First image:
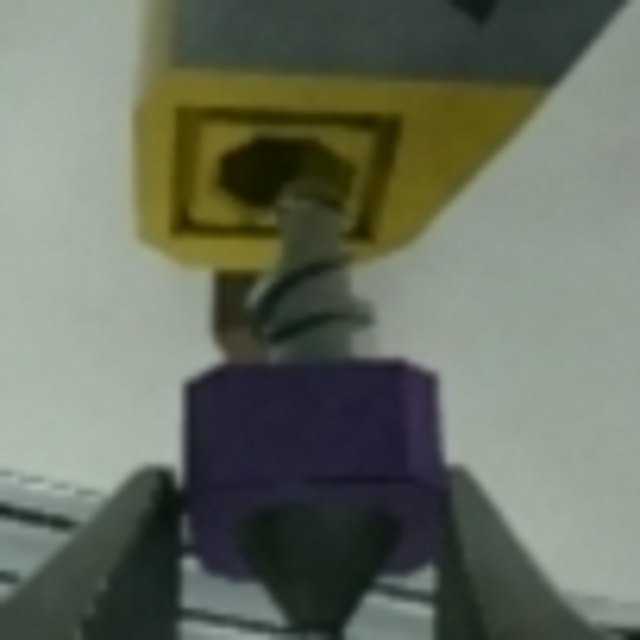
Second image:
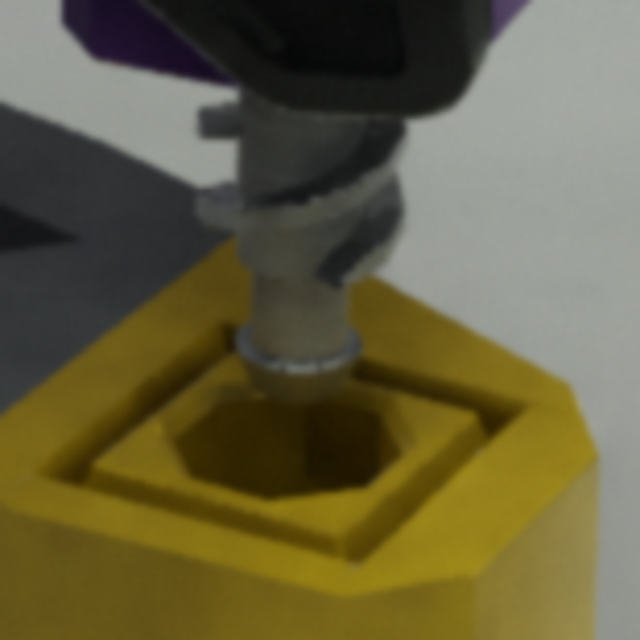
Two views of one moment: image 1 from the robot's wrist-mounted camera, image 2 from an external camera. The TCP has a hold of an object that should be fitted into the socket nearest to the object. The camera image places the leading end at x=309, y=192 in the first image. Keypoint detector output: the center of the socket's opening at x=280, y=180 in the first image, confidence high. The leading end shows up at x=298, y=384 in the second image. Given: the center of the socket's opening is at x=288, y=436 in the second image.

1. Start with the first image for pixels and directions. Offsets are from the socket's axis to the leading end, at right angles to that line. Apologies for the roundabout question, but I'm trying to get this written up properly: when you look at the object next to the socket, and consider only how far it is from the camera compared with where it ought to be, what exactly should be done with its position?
Move it farther from the camera
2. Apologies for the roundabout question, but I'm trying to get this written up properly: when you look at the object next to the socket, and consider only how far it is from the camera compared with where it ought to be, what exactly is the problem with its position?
It's too close to the camera
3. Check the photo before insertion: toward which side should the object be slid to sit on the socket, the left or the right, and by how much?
The left, 2.7 mm
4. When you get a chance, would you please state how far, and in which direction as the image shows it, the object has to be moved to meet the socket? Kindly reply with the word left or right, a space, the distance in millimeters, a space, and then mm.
left 2.7 mm
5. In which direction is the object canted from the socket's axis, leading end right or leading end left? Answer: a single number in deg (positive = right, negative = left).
0
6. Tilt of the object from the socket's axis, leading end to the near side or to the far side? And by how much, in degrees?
Near side, 1°
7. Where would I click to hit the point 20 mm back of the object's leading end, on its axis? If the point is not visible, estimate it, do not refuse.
x=313, y=384
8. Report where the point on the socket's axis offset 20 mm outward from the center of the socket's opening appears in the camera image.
x=282, y=366
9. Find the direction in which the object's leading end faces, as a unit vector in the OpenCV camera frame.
[-0.03, -0.85, 0.52]
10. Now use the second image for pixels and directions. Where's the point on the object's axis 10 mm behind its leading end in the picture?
x=300, y=228
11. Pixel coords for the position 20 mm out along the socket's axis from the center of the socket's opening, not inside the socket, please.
x=285, y=116
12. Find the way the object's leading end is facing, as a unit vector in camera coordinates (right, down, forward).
[-0.12, 0.85, 0.51]
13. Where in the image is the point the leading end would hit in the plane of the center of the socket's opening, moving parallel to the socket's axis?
x=298, y=412
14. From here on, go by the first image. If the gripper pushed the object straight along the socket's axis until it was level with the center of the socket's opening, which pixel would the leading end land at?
x=309, y=176
